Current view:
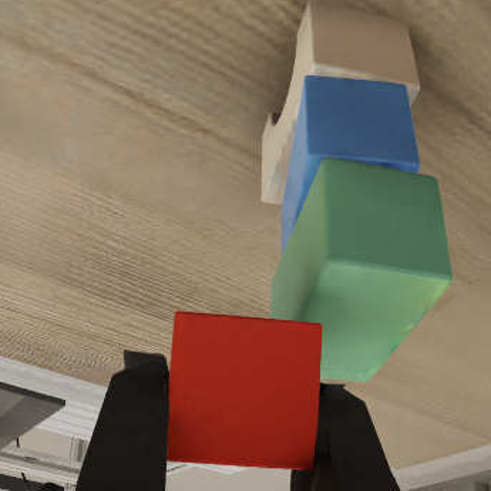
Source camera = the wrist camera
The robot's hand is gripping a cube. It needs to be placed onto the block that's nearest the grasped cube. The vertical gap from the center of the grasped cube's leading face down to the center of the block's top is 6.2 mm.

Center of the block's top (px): (351, 334)
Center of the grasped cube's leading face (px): (241, 329)
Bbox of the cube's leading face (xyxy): [172, 309, 322, 346]
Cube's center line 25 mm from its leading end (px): (233, 443)
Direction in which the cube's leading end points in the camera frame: [0.06, -0.99, 0.13]
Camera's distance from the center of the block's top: 16.3 cm
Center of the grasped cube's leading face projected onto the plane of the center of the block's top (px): (242, 305)
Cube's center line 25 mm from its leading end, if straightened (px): (237, 438)
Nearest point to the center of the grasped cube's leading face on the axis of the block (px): (352, 357)
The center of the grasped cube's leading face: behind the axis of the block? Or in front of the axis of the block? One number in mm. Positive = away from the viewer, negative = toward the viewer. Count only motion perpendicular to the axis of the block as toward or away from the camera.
-14.5
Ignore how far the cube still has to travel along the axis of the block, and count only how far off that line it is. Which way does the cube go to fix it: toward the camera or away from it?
Away from the camera, 14.5 mm.
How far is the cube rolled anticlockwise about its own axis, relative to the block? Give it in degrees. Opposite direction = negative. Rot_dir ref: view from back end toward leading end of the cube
2.1
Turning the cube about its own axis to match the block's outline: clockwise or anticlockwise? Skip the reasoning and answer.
Clockwise
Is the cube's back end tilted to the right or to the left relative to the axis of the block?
Left
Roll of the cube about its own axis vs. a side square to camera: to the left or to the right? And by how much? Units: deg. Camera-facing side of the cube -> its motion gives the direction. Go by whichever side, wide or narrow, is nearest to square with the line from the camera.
Right, 6.2°
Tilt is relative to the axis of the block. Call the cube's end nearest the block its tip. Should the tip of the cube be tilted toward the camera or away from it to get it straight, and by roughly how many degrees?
Away from the camera, 15.6°
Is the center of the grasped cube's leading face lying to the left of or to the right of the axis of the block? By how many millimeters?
Left, 25.5 mm
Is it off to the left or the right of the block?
left
